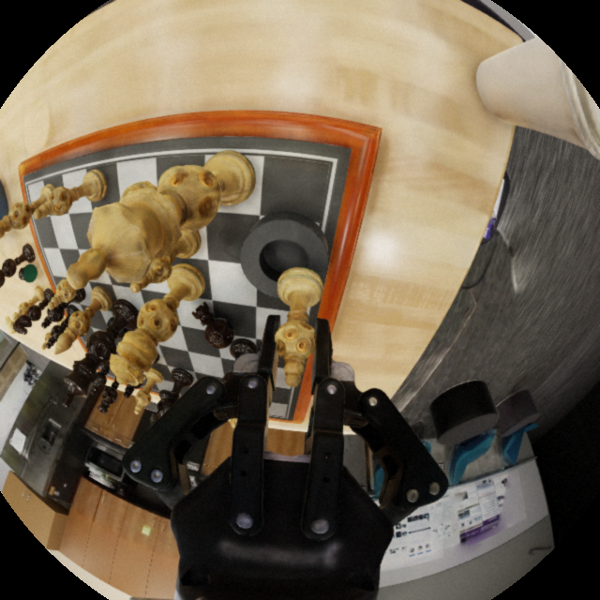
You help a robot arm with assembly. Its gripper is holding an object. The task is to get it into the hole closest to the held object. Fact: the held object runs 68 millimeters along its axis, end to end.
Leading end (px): (300, 284)
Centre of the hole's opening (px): (283, 262)
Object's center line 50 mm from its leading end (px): (294, 352)
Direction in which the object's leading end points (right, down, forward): [0.05, -0.72, 0.70]
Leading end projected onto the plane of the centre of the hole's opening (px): (301, 276)

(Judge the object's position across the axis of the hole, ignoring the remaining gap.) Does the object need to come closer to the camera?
Yes.

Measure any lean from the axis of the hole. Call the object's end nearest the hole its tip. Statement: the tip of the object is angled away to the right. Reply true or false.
false

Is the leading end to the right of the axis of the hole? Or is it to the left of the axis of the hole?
Right

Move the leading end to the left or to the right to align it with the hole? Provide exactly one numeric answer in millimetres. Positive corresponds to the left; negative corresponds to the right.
12.8

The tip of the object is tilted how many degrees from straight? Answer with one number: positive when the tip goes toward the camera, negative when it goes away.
+9°

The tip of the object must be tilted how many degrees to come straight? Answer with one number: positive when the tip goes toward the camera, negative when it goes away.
-9°
